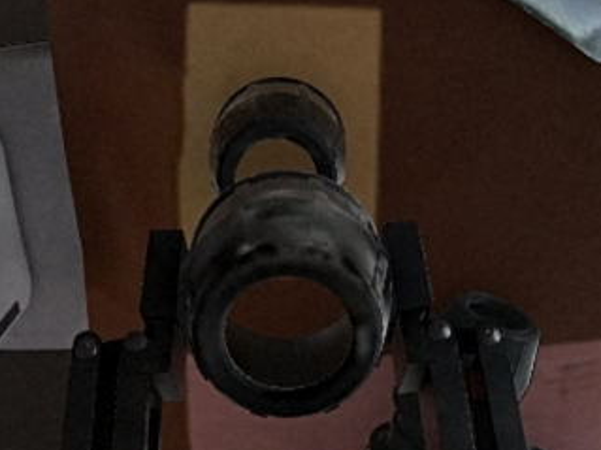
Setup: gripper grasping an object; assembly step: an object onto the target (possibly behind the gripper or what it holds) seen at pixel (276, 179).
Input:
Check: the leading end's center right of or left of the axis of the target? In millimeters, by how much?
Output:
Right, 3.1 mm
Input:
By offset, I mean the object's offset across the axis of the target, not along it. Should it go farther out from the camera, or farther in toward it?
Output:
Farther in toward the camera, 11.9 mm.
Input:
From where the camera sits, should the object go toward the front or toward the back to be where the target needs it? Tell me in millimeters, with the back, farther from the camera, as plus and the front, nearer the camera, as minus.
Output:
-11.9 mm
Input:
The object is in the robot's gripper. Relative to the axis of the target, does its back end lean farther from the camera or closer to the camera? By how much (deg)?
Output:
Closer, 6°
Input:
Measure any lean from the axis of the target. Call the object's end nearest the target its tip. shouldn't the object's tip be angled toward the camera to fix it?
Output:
yes
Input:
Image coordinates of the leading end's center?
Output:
(286, 263)
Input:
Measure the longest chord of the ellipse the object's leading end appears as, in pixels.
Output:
191 px
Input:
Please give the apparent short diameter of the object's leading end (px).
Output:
180 px
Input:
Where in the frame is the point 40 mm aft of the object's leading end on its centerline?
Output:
(287, 326)
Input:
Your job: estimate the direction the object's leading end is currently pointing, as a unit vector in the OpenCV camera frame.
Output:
[-0.04, -0.08, 1.00]
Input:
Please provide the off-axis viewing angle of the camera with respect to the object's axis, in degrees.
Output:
17°
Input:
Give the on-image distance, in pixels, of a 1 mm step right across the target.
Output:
3.5
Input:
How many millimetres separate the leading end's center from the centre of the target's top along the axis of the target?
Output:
32.7 mm
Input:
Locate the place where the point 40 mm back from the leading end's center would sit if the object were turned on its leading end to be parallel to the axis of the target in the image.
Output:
(285, 347)
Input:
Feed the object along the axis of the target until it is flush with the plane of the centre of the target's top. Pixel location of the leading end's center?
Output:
(286, 218)
